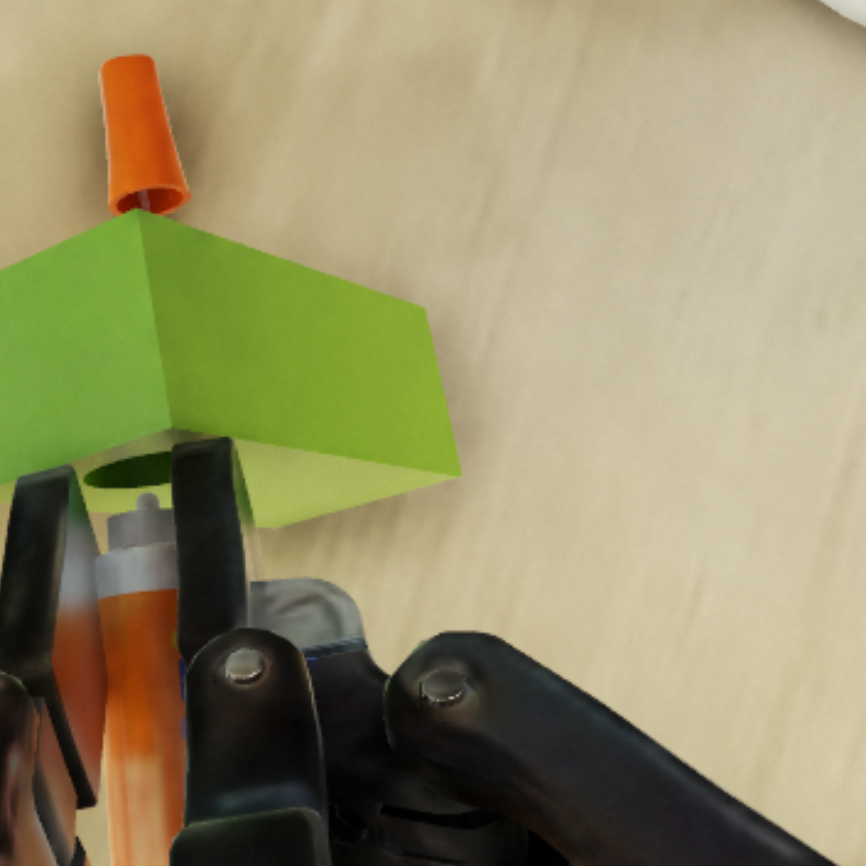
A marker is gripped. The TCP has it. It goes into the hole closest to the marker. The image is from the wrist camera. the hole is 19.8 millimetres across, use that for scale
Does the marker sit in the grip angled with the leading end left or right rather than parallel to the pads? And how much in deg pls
right, 3.7°

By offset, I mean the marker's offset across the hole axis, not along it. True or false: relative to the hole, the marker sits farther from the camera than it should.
False

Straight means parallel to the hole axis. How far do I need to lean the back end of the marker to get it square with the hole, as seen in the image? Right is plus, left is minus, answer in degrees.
3.8°

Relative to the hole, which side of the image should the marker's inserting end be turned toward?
Left

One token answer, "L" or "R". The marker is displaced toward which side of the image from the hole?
L

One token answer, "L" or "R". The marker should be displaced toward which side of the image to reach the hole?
R
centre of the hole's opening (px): (156, 469)
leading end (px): (146, 492)
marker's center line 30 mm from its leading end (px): (167, 735)
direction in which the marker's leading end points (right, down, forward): [-0.08, -0.94, 0.32]
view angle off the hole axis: 77.5°
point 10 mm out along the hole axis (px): (168, 544)

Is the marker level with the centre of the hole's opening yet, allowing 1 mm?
no
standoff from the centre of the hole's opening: 4 mm
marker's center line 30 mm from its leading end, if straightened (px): (183, 733)
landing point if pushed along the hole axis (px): (142, 463)
